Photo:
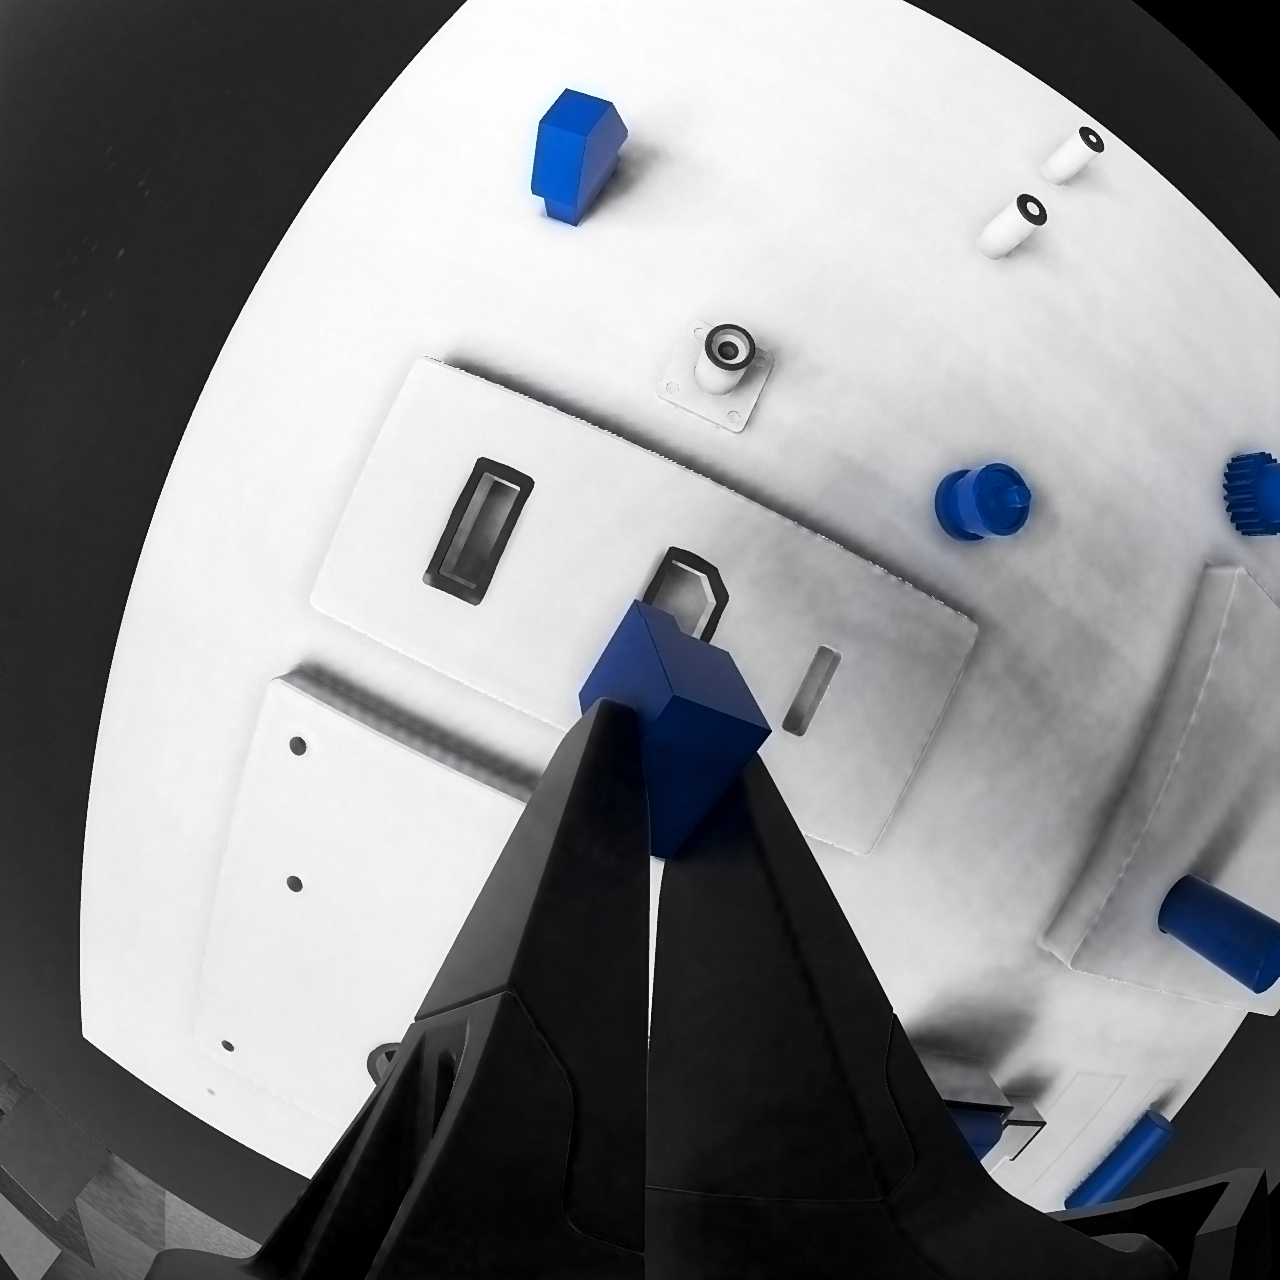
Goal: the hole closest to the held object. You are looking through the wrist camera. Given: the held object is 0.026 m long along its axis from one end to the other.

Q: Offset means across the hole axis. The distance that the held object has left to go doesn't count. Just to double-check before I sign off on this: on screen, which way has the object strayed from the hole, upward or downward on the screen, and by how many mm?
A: Downward, 4 mm
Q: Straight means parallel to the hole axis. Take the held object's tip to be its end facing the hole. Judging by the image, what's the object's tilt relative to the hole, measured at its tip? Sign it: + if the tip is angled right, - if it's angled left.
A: -8.6°
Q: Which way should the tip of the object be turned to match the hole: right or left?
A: Right
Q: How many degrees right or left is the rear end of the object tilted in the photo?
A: 8.6° right.
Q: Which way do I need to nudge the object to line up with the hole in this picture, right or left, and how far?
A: Right, 8 mm
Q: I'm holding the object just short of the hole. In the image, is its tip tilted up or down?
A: Up
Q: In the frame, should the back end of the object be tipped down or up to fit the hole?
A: up
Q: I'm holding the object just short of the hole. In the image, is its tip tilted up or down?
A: Up
